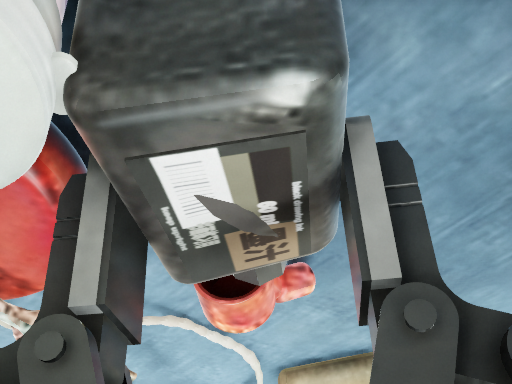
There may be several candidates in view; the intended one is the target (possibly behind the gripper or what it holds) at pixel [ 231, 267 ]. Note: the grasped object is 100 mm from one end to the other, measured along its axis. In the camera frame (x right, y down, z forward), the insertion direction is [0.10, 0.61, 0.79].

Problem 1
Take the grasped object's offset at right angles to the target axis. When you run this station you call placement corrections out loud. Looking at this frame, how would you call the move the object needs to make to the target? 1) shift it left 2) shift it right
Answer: 1
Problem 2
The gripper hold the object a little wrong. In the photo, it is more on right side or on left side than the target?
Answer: Right side
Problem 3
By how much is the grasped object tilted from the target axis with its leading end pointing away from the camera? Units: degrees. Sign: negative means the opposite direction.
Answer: 10
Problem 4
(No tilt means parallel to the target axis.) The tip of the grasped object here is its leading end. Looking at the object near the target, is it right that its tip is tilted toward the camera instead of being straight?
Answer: No
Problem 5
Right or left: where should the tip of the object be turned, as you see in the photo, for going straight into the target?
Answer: left
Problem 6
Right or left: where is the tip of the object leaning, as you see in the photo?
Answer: right
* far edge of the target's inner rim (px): (225, 238)
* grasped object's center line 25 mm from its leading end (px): (249, 220)
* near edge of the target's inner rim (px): (237, 297)
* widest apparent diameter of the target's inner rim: 70 px
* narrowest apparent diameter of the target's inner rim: 60 px
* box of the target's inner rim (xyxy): [197, 238, 265, 298]
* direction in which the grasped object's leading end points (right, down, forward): [0.10, 0.46, 0.88]
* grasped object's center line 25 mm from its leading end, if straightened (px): (248, 206)
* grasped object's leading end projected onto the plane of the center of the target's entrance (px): (259, 262)
